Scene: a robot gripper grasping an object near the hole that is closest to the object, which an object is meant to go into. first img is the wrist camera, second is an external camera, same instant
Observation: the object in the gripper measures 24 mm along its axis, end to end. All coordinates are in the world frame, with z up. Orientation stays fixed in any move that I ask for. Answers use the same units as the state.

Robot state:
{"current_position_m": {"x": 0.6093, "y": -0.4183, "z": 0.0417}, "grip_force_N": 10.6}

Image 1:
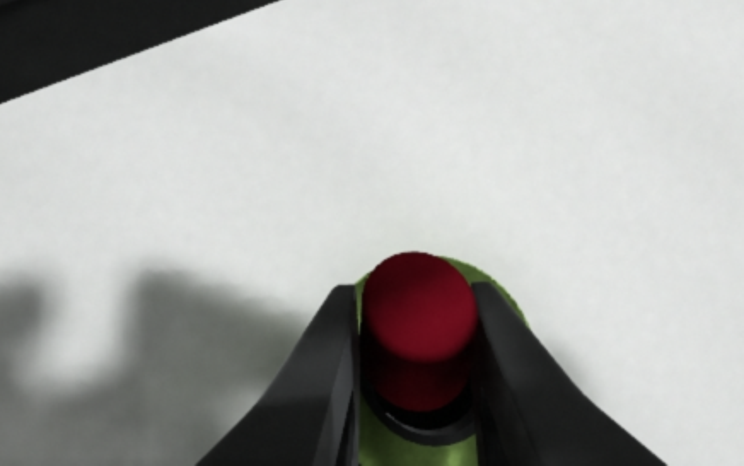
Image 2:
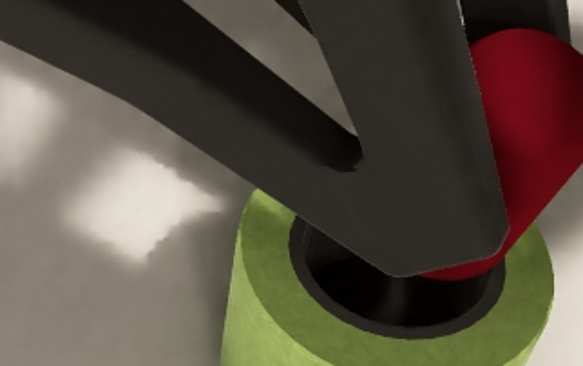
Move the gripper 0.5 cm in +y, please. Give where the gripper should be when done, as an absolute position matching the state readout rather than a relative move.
{"x": 0.6093, "y": -0.4133, "z": 0.0417}
